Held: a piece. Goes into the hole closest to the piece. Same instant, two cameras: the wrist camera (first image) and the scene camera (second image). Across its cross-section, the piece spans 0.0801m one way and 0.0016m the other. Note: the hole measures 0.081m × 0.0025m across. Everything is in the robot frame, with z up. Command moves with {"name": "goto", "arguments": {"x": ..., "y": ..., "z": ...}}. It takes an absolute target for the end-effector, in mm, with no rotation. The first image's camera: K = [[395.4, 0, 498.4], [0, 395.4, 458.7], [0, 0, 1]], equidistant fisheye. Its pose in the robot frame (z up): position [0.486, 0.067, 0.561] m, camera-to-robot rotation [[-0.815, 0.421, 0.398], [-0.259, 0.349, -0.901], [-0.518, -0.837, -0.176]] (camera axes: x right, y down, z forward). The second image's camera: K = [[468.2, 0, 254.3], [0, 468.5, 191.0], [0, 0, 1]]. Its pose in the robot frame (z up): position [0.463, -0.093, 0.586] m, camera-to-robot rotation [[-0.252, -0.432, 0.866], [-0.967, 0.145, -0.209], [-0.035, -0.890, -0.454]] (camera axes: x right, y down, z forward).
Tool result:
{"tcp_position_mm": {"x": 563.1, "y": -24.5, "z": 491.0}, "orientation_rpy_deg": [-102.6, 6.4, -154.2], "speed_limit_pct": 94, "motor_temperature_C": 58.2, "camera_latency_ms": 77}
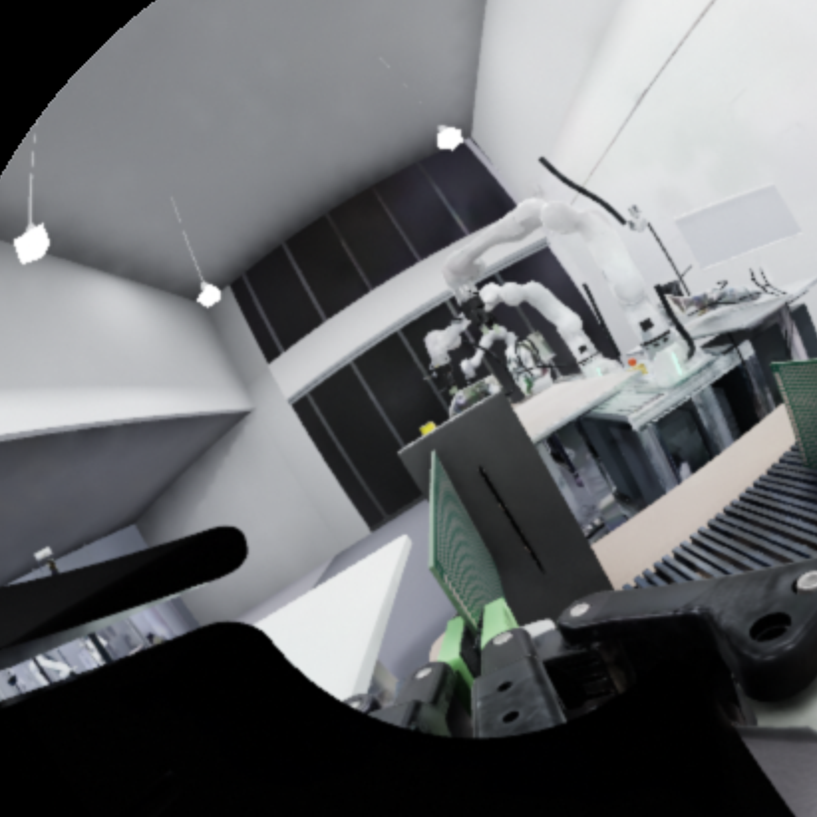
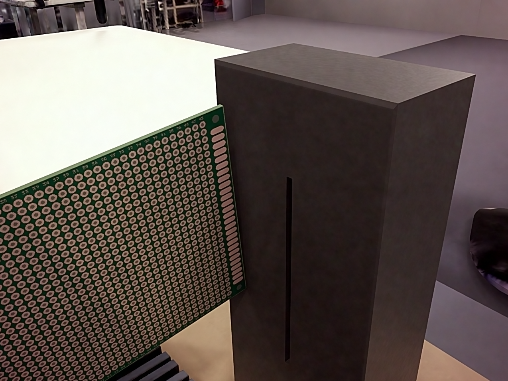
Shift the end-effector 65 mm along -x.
{"name": "goto", "arguments": {"x": 498.1, "y": -24.5, "z": 491.0}}
